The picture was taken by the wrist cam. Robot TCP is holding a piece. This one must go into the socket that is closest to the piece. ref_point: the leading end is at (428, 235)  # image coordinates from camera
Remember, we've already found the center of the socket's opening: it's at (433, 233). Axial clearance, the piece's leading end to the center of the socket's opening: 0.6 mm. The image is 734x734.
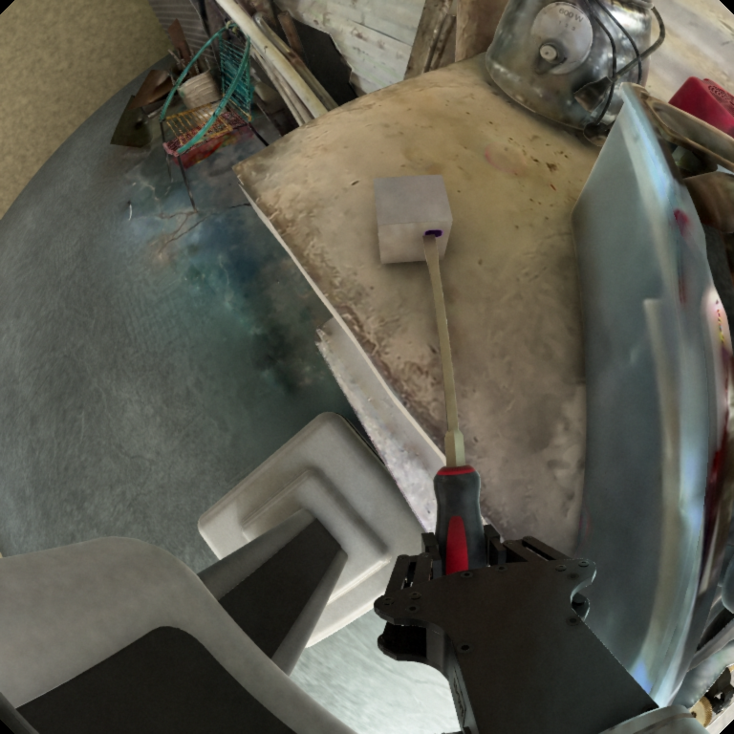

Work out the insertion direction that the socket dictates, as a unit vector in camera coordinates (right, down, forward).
[-0.07, -0.98, 0.21]
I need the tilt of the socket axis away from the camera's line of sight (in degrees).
57°
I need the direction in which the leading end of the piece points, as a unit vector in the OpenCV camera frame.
[-0.07, -0.98, 0.20]
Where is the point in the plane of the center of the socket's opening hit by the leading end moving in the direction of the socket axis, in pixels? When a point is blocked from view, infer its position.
(428, 234)
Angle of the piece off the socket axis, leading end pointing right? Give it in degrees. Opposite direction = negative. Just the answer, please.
0
